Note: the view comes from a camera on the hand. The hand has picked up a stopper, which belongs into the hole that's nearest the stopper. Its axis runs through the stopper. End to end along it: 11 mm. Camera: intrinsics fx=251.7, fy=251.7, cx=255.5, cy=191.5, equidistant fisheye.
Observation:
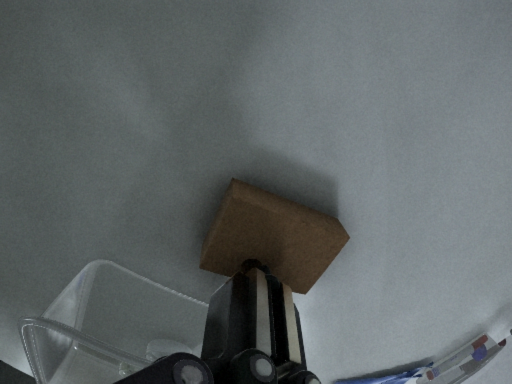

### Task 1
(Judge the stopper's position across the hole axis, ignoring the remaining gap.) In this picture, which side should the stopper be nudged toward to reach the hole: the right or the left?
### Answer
It should be nudged toward the left.
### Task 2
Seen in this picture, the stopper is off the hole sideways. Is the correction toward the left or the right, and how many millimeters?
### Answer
Toward the left, 4.3 mm
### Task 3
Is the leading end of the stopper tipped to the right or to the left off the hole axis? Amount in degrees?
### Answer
left, 1°
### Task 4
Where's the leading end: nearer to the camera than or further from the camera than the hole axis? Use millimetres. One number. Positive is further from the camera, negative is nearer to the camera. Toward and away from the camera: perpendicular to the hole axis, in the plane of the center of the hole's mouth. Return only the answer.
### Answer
+1.8
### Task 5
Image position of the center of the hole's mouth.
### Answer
(251, 266)
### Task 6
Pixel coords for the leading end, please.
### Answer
(262, 269)
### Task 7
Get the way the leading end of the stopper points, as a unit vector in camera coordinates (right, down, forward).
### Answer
[-0.11, -0.43, 0.90]
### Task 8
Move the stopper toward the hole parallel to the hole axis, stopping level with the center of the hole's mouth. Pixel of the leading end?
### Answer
(262, 268)
